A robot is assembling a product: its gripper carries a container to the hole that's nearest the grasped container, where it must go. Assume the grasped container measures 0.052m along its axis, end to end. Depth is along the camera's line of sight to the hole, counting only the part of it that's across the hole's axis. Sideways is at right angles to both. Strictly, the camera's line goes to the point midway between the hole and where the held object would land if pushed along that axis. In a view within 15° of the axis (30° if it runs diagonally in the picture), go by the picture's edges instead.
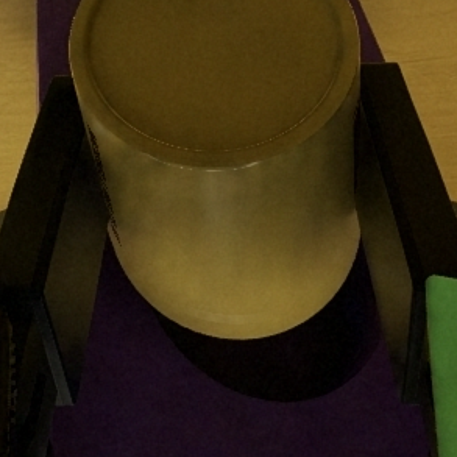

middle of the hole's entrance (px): (263, 249)
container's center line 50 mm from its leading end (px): (210, 30)
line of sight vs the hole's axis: 26°
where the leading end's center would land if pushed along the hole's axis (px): (218, 225)

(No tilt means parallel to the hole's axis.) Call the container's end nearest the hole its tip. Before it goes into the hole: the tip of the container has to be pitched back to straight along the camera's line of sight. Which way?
Toward the lens
